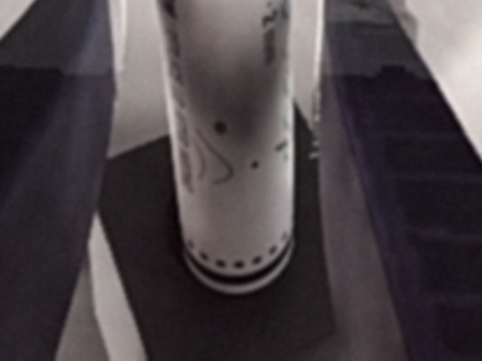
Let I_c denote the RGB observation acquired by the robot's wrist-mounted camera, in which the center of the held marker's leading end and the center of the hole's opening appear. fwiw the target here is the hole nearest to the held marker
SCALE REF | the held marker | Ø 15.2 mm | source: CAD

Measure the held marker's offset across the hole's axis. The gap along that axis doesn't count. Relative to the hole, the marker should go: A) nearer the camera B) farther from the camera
B

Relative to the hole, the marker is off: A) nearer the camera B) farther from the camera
A

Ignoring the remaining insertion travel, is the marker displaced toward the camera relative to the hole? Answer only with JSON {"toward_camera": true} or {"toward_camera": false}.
{"toward_camera": true}

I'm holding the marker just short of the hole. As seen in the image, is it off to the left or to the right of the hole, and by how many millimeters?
To the right, 2.8 mm

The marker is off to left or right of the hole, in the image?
Right

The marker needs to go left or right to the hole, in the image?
Left

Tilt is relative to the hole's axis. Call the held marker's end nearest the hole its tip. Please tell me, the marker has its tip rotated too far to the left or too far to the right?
Too far to the right.

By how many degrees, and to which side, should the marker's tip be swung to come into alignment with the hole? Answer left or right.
3 degrees, left

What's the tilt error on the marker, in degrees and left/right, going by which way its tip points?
3° right
